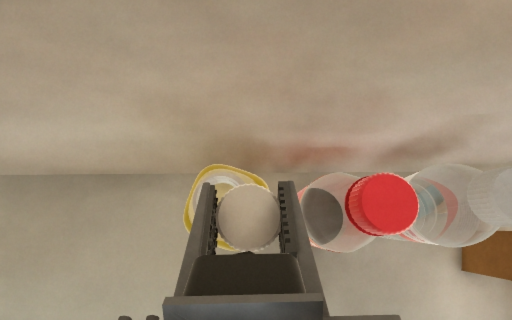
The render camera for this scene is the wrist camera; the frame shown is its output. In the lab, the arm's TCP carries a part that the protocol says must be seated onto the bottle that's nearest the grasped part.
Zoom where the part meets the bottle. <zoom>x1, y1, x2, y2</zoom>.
<zoom>150, 120, 310, 280</zoom>
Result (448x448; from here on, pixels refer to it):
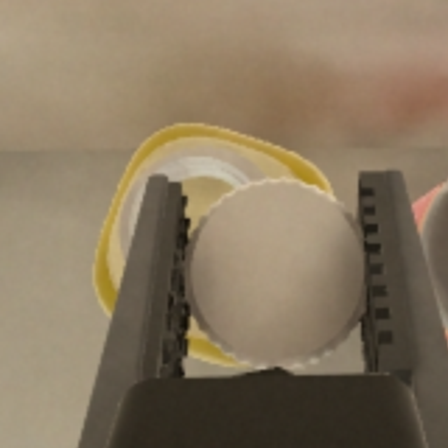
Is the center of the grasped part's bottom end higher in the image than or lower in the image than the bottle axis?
lower
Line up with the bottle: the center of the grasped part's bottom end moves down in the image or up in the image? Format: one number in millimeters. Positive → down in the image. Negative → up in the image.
-11.1
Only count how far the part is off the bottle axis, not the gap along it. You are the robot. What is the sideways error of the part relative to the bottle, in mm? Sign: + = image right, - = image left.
+15.5 mm
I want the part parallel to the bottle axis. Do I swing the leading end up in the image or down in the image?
up
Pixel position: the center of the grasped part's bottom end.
(278, 280)
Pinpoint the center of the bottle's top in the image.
(196, 222)
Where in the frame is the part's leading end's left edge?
(190, 280)
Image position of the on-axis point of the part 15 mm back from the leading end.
(277, 269)
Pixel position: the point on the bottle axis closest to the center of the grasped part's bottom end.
(190, 216)
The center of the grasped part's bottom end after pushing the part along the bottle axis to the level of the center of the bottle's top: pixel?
(278, 281)
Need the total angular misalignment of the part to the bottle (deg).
5°
